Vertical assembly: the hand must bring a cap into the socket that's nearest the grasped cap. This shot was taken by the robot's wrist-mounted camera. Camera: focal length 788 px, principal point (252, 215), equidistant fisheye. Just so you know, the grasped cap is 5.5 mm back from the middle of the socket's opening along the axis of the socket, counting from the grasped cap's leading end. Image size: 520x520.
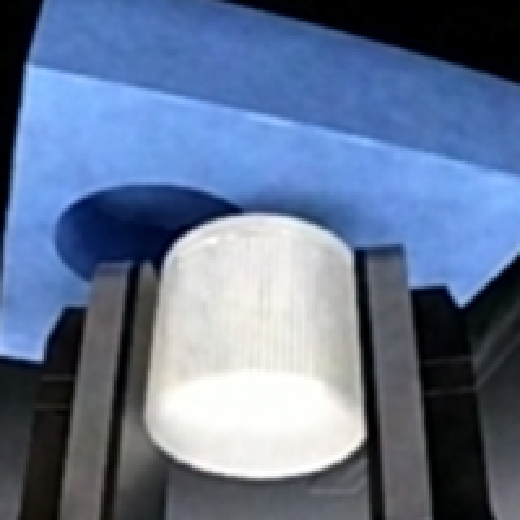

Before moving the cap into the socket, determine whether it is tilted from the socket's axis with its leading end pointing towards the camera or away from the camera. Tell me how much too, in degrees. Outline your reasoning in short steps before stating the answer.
If it were straight, the cap would be seen about 59° from end-on
It's seen about 52° from end-on
Its rear end leans 59 - 52 = 7° towards the camera, so its leading end points away from the camera
=> away, 7 degrees
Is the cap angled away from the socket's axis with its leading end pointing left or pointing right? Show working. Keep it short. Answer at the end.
Leading end at (261, 281)
20 mm back along its center line: (257, 400)
If it were straight, that would be at (262, 408)
The difference has a component of 6.6 px left
At about 7.51 px/mm, that's 6.6 / 7.51 = 0.9 mm
Its rear end leans asin(0.9 / 20) = 3° that way, so its leading end points right
=> right
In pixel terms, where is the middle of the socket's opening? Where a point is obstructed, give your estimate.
(159, 249)
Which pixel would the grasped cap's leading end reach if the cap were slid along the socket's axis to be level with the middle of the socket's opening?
(260, 249)
